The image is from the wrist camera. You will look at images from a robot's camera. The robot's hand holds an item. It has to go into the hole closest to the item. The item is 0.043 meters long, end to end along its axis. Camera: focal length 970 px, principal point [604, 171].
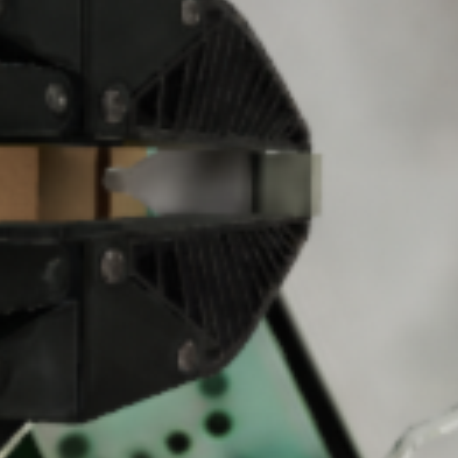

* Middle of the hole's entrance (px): [103, 188]
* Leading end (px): [110, 179]
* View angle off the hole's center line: 77°
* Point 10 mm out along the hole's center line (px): [155, 188]
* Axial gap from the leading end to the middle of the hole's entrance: 3.6 mm
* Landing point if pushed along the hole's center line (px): [91, 179]

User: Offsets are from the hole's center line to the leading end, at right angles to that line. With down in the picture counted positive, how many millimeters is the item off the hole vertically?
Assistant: -1.7 mm

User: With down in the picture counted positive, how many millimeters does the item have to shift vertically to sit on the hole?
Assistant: 1.7 mm

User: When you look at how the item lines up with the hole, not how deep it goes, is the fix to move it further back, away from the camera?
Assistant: Yes

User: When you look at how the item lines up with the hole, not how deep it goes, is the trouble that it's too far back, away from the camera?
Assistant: No

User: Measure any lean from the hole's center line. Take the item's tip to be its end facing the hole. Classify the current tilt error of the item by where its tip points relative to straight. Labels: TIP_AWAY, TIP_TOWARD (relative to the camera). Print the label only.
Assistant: TIP_AWAY

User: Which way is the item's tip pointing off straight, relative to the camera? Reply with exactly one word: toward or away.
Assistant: away
